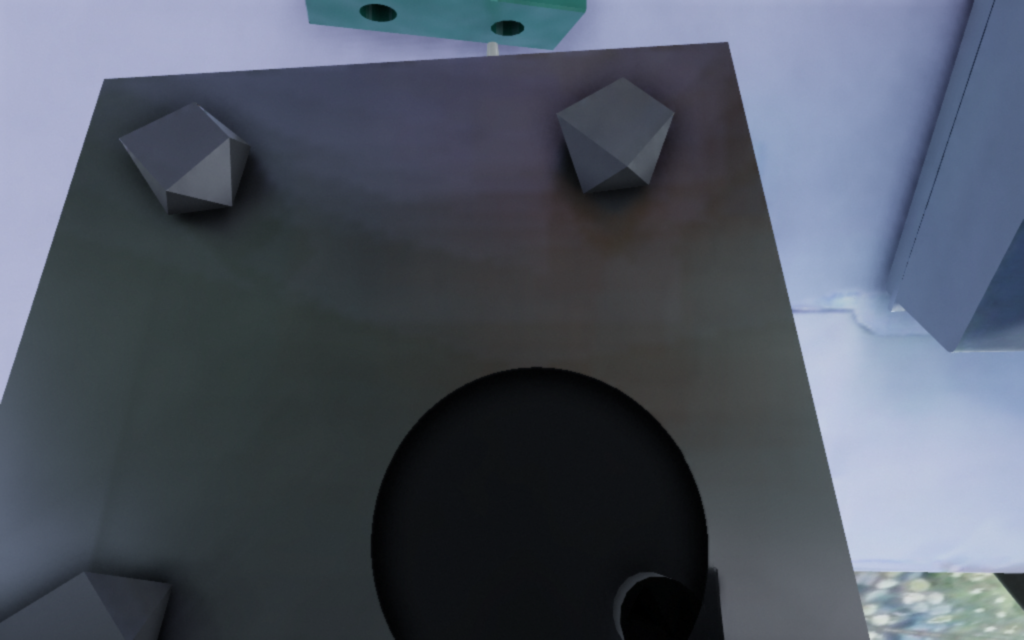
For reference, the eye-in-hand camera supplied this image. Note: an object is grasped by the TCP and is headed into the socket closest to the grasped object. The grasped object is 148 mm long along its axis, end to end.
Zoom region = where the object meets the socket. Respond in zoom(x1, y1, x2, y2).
zoom(430, 0, 560, 130)
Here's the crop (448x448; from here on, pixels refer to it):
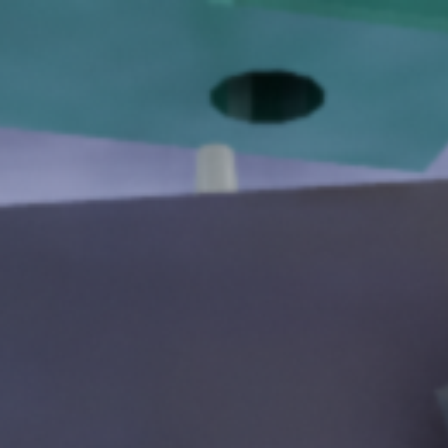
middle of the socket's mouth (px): (267, 97)
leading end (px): (215, 153)
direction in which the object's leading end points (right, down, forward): [-0.04, -1.00, 0.02]
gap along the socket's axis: 3 mm
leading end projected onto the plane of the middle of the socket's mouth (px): (214, 98)
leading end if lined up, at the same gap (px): (268, 152)

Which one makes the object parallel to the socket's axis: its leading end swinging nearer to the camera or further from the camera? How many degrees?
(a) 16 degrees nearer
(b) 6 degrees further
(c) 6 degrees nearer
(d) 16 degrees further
c

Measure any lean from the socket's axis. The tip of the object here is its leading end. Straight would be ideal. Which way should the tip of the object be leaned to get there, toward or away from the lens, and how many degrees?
Toward the lens, 6°
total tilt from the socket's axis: 6 degrees
